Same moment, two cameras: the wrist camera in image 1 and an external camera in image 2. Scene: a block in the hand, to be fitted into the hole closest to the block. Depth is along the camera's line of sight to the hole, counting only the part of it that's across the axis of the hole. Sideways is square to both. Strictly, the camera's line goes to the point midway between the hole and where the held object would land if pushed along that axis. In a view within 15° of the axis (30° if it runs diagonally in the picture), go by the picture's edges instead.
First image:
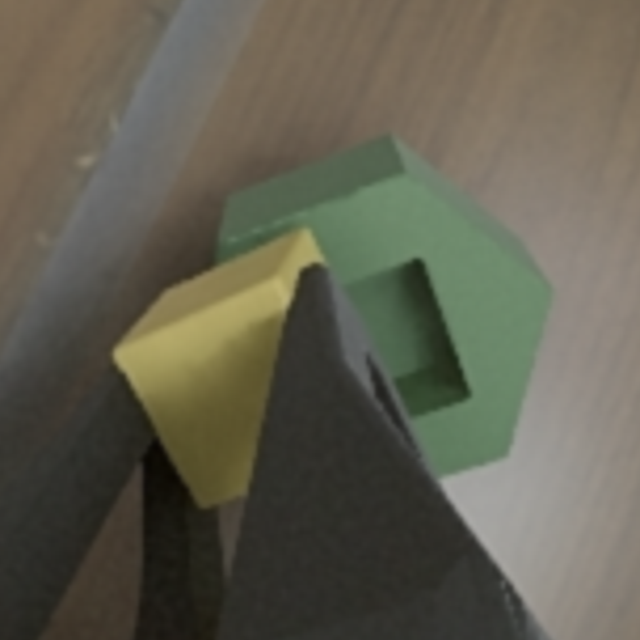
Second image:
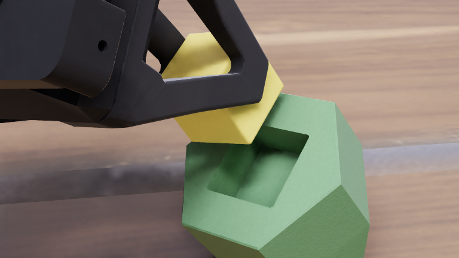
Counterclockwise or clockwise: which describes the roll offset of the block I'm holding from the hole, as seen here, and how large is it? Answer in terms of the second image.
Counterclockwise, 6°.
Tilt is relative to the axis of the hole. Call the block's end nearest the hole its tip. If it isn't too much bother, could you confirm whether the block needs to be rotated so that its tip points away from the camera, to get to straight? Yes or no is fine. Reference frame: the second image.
Yes
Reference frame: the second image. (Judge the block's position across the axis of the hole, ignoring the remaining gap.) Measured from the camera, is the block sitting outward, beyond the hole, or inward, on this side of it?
Outward
